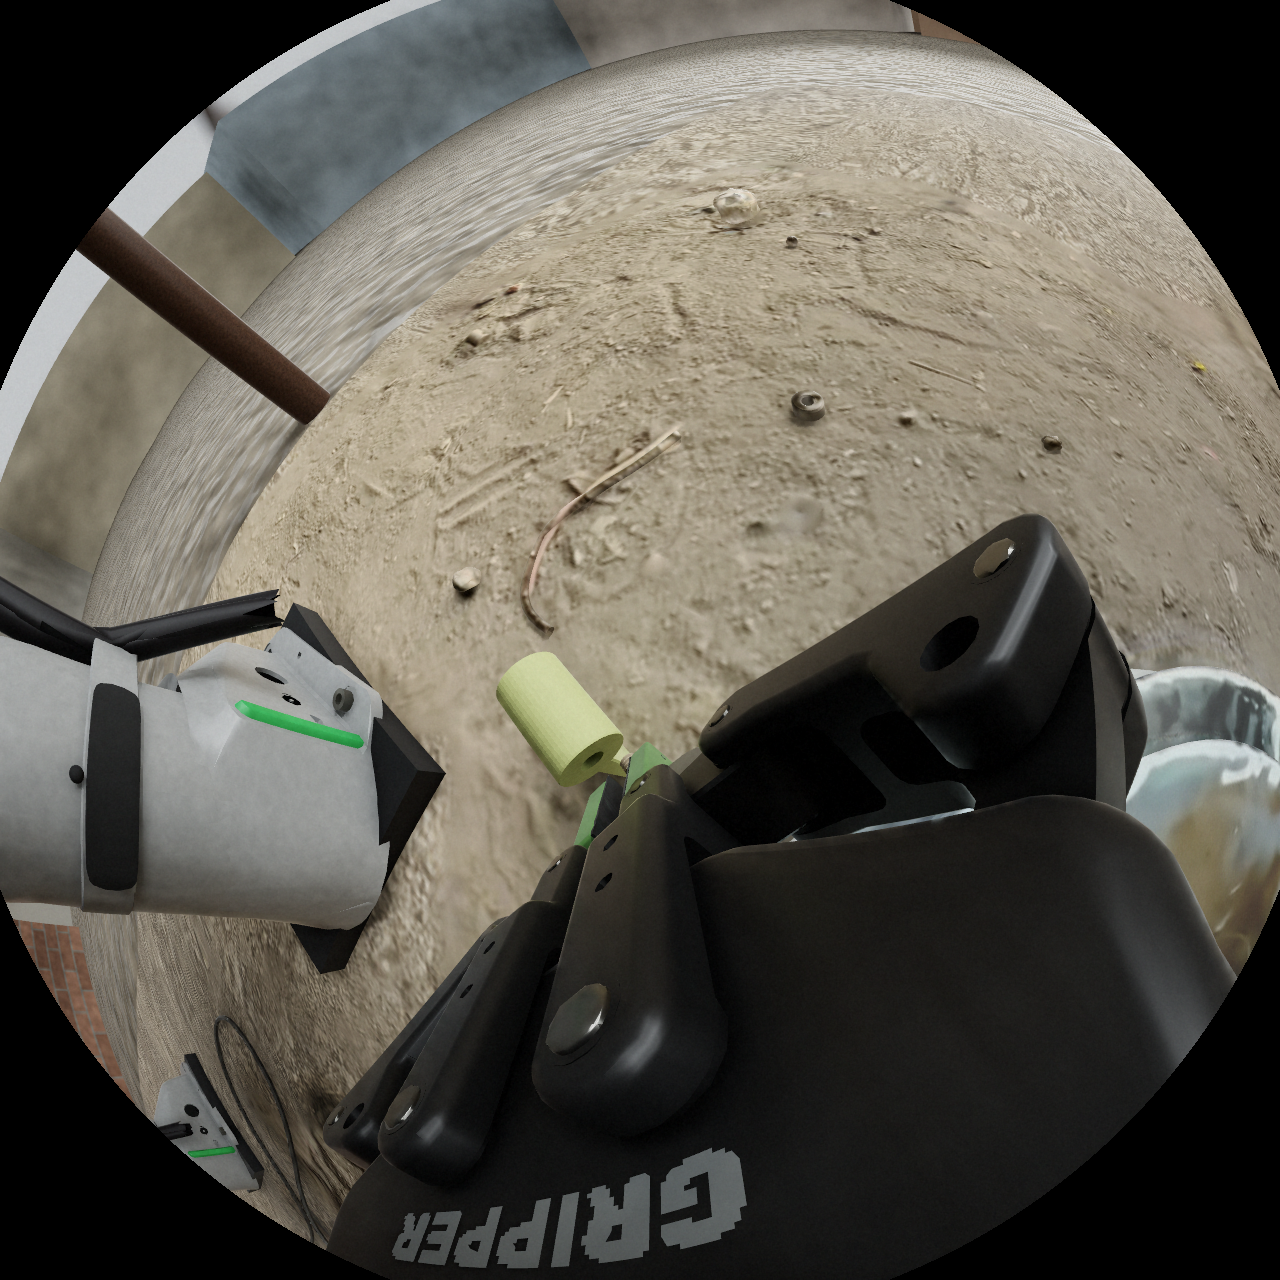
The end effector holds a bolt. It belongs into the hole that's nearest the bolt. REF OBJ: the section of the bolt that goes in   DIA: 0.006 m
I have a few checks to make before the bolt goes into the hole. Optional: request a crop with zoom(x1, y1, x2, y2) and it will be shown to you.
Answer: zoom(560, 690, 670, 800)
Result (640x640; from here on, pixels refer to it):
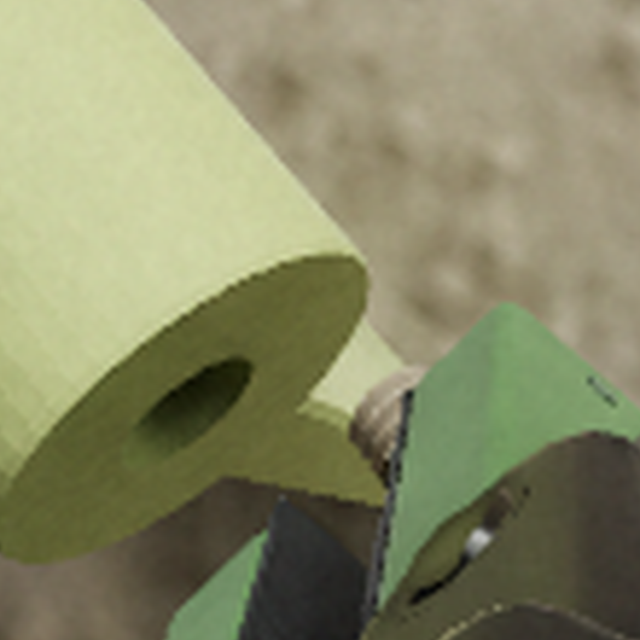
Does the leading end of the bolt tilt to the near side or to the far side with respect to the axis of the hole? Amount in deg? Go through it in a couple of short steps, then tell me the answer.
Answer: If it were straight, the bolt would be seen about 73° from end-on
It's seen about 62° from end-on
Its rear end leans 73 - 62 = 11° to the near side, so its leading end points to the far side
=> Far side, 11°
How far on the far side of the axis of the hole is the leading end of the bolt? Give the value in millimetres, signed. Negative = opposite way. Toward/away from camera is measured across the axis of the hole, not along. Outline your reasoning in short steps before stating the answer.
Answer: Leading end at (393, 398), hole at (187, 413)
Gap along the axis ≈ 7.4 mm
Pushed straight in, it lands at (302, 292)
Its miss has a component of 20.0 px to the near side
Scale that way ≈ 6.49 px/mm
Offset = 20.0 / 6.49 = 3.1 mm
=> -3.1
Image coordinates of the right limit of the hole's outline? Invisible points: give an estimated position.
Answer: (251, 361)
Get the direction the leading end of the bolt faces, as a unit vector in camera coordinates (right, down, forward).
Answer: [-0.54, -0.58, 0.61]
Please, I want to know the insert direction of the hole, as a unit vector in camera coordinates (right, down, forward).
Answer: [-0.63, -0.64, 0.44]
